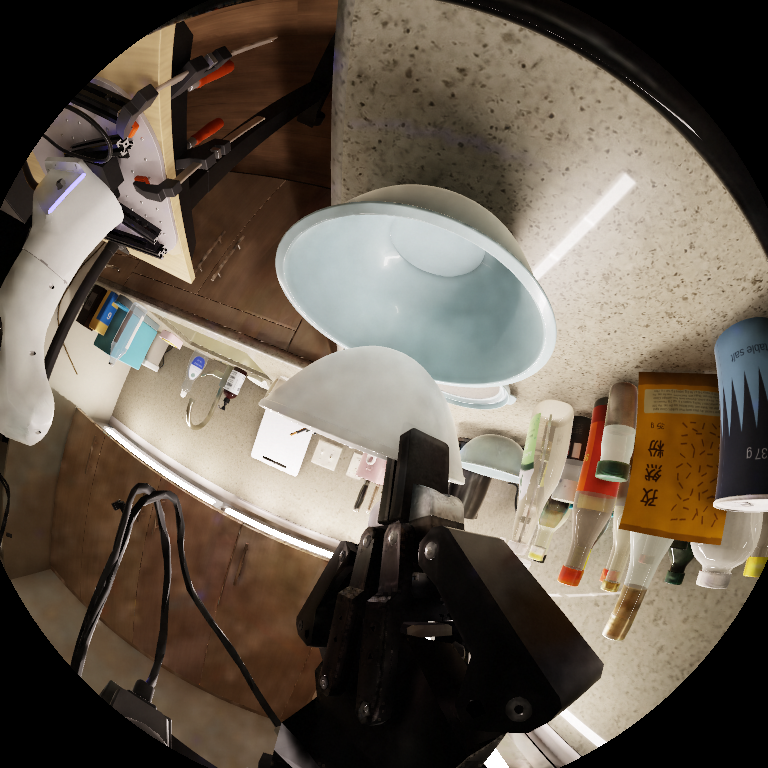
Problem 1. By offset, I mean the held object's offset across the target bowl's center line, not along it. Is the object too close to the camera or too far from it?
Too far
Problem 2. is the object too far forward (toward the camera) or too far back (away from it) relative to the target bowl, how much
too far back, 9.8 mm
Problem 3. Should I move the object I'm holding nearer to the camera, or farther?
I should move it nearer.
